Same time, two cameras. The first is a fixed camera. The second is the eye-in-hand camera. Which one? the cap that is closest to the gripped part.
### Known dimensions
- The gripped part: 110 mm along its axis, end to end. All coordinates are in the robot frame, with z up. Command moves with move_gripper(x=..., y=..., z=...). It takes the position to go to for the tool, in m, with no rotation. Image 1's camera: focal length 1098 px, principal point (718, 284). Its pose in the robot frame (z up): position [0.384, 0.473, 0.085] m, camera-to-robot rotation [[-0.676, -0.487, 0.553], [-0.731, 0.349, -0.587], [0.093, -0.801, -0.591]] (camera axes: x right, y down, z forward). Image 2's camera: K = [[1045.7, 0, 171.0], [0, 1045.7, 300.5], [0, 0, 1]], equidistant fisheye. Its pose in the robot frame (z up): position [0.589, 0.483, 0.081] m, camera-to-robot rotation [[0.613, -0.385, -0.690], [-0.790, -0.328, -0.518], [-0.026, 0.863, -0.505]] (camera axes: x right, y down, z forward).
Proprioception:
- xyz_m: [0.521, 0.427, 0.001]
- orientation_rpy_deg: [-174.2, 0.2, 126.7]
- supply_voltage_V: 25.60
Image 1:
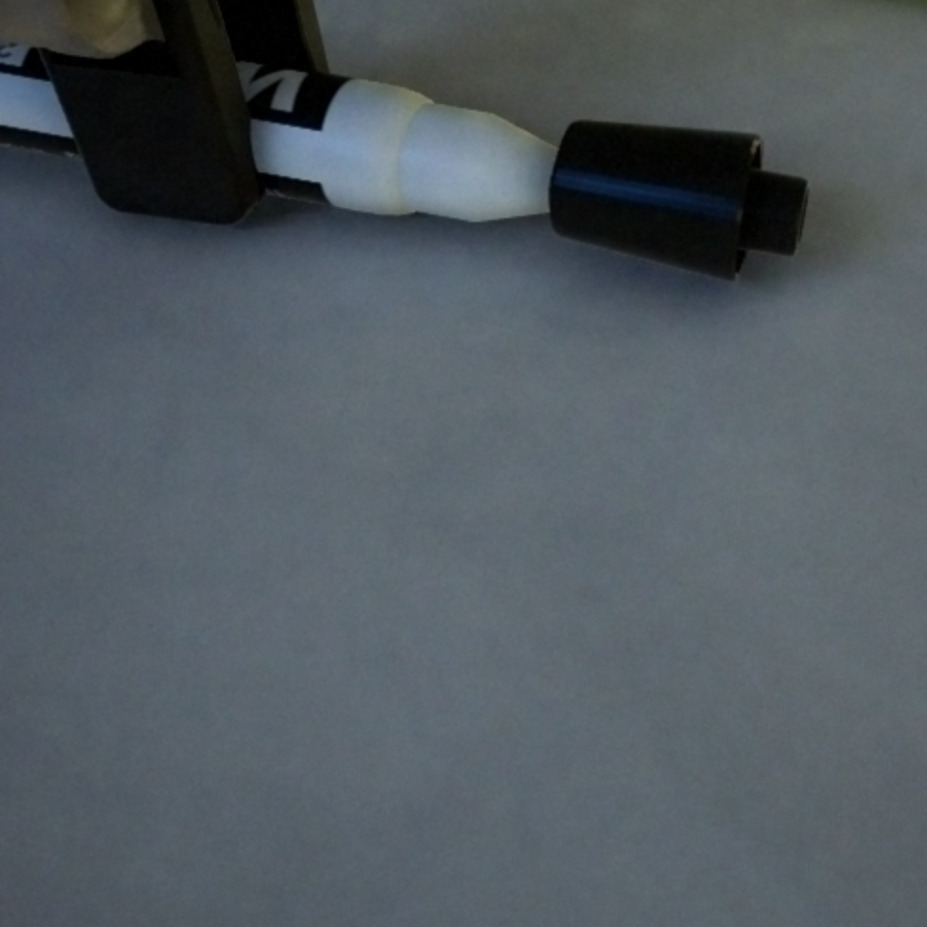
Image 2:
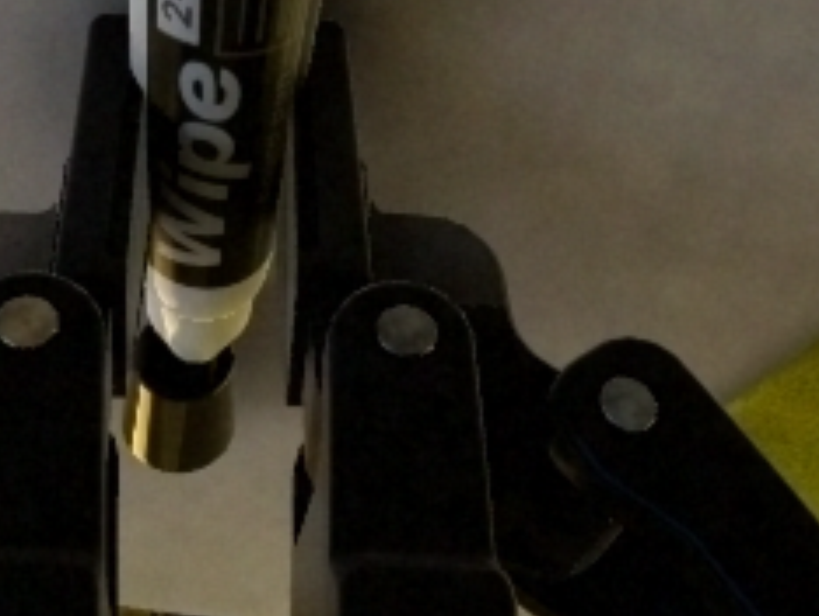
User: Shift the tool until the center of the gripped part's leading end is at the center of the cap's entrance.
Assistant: move_gripper(x=0.518, y=0.427, z=0.003)
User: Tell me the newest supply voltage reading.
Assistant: 25.60 V
